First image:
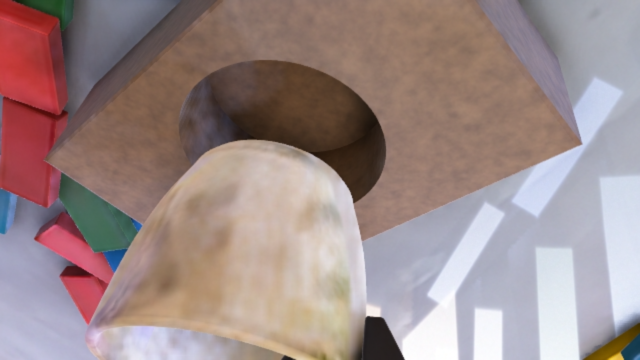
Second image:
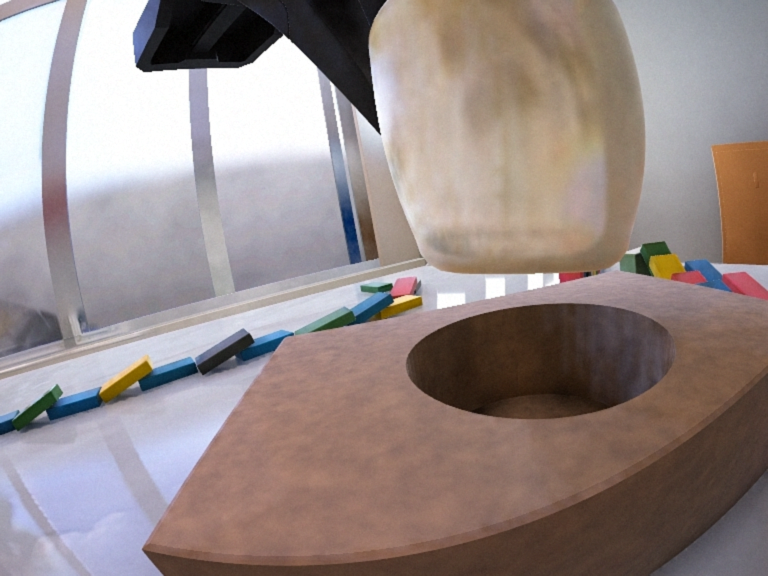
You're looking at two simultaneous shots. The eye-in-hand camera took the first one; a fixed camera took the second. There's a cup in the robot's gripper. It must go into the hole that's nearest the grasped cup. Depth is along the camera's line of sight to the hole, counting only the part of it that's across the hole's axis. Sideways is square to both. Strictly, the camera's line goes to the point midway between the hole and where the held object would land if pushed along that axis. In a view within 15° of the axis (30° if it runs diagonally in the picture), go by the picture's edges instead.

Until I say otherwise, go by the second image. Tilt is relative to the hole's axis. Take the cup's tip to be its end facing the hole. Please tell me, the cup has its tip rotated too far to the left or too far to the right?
Too far to the left.

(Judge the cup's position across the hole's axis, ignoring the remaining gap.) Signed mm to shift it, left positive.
-2.2 mm

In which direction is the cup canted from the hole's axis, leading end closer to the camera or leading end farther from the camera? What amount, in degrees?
8 degrees closer

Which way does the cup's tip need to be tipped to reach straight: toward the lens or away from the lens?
Away from the lens, by 8°.

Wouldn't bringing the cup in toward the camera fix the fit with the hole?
No

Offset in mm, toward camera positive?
2.3 mm

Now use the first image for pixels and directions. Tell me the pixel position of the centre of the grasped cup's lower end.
(275, 182)

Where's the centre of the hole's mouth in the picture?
(281, 148)

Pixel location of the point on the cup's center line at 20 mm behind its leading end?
(257, 250)

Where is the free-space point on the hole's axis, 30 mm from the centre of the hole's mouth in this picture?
(259, 231)

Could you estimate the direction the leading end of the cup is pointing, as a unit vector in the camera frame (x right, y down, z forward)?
[0.18, -0.80, 0.57]

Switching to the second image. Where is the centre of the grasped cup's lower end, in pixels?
(524, 270)

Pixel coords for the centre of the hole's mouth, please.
(540, 341)

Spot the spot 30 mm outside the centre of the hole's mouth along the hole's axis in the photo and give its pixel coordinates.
(525, 197)

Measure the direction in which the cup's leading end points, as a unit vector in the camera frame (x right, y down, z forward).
[0.04, 1.00, 0.08]

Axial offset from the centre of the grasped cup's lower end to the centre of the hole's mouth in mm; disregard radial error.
15.8 mm

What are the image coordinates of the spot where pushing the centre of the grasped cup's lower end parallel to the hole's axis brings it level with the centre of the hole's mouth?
(530, 345)

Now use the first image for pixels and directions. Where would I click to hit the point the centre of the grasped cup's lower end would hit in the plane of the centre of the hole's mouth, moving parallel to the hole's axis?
(286, 141)

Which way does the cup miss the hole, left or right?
right

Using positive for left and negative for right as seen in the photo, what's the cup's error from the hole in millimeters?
-0.8 mm
